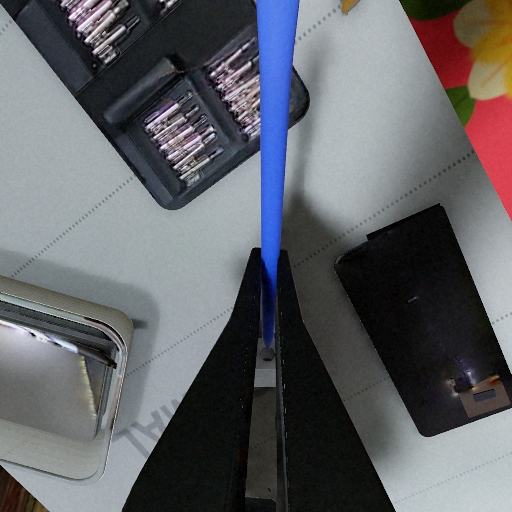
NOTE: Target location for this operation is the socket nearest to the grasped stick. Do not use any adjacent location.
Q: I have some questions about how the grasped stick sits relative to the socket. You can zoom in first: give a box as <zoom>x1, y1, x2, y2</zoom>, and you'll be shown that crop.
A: <zoom>210, 310, 310, 410</zoom>
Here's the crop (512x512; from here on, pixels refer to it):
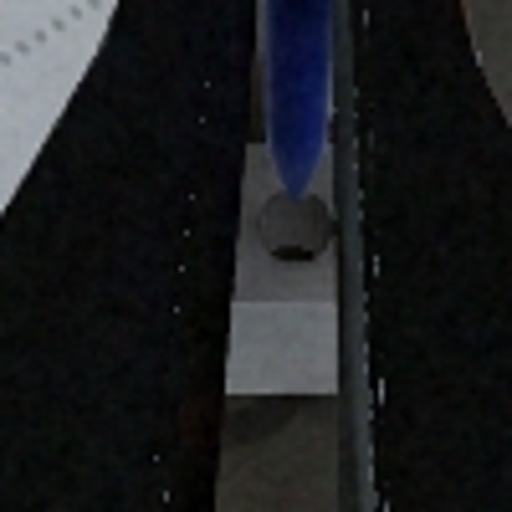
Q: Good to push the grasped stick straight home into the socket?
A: Yes. It's lined up and straight, so push it straight in.
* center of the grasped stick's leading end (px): [295, 192]
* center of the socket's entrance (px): [294, 225]
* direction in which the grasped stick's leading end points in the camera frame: [0.02, 0.65, 0.76]
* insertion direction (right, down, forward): [0.01, 0.66, 0.75]
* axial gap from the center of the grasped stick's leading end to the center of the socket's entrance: 7.8 mm
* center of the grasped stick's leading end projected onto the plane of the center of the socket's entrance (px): [293, 223]
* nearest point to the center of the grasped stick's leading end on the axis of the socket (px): [296, 195]
